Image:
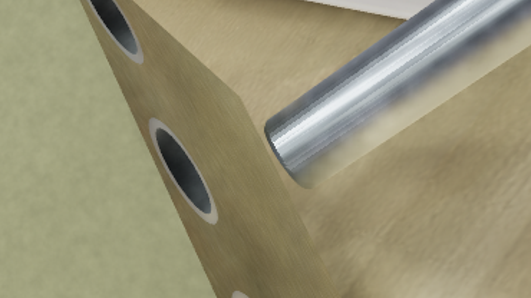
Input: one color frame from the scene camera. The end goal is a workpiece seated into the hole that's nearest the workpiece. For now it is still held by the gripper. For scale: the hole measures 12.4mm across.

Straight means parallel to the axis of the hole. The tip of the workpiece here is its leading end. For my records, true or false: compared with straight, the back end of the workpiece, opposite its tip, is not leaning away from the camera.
True
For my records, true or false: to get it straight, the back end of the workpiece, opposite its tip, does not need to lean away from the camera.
False
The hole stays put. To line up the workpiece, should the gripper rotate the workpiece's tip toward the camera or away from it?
Rotate the tip 3° toward the camera.
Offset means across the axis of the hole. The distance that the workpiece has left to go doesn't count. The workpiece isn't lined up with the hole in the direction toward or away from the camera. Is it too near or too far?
Too far
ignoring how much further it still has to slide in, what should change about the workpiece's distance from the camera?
make it closer
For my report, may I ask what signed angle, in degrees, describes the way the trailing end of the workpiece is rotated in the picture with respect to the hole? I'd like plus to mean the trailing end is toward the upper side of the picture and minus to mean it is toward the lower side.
+3°
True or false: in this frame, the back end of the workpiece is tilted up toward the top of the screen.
True
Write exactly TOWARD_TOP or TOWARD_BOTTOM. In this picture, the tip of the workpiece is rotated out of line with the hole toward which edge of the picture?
TOWARD_BOTTOM
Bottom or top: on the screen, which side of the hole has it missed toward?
bottom
